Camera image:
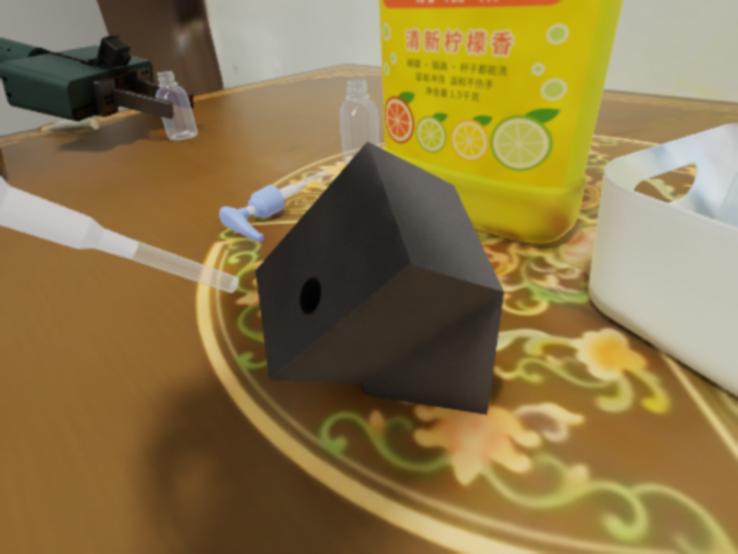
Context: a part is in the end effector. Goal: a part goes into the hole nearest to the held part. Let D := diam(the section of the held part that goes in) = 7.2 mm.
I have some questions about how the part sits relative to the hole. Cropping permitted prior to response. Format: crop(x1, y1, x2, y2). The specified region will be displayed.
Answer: crop(90, 90, 340, 340)
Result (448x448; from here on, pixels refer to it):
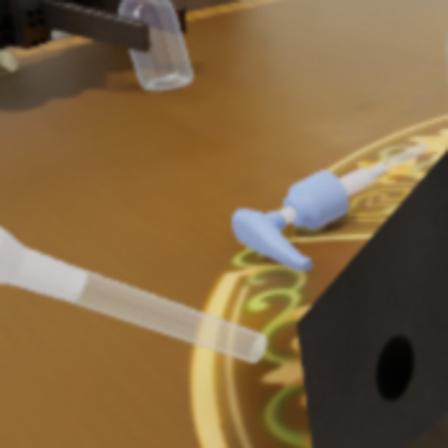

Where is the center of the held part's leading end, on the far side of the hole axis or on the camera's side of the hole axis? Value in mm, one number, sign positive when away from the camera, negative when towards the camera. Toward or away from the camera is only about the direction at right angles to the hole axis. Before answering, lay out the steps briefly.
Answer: Leading end at [258, 348], hole at [394, 368]
Gap along the axis ≈ 27.7 mm
Pushed straight in, it lands at [403, 375]
Its miss has a component of 10.1 px towards the camera
Scale that way ≈ 3.02 px/mm
Offset = 10.1 / 3.02 = 3.3 mm
Answer: -3.3

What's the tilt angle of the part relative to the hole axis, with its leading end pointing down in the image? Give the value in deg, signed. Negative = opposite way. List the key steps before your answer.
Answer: Leading end at [258, 348]
30 mm back along its center line: [56, 279]
If it were straight, that would be at [44, 310]
The difference has a component of 32.7 px up in the image
At about 7.56 px/mm, that's 32.7 / 7.56 = 4.3 mm
Its tail end leans asin(4.3 / 30) = 8° that way, so its leading end points down in the image
Answer: 8

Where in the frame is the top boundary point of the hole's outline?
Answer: [400, 336]

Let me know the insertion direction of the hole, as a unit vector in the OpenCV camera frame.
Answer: [0.75, 0.18, 0.64]

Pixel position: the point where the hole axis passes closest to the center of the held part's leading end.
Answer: [251, 341]

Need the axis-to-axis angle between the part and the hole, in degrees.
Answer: 9
